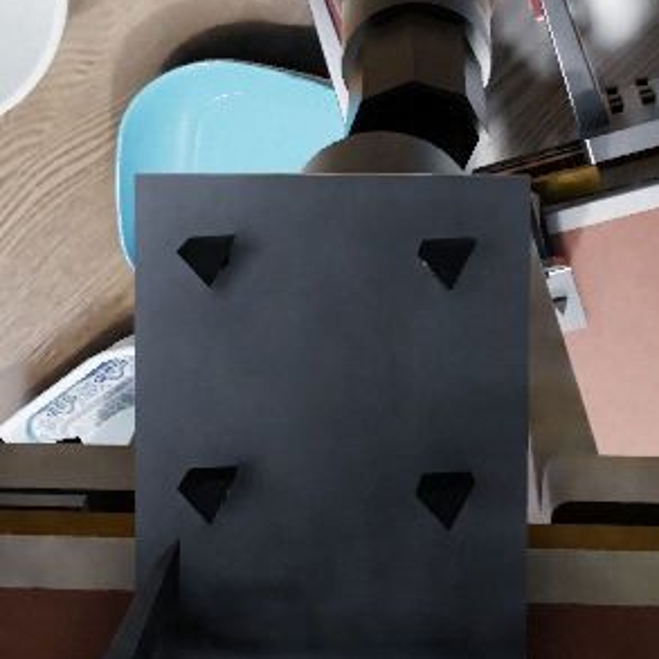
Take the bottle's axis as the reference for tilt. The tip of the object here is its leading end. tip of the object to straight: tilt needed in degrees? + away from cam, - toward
-8°
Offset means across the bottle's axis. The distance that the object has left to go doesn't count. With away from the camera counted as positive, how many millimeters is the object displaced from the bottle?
2.0 mm
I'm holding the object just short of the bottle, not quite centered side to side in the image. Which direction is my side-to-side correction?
Rightward.
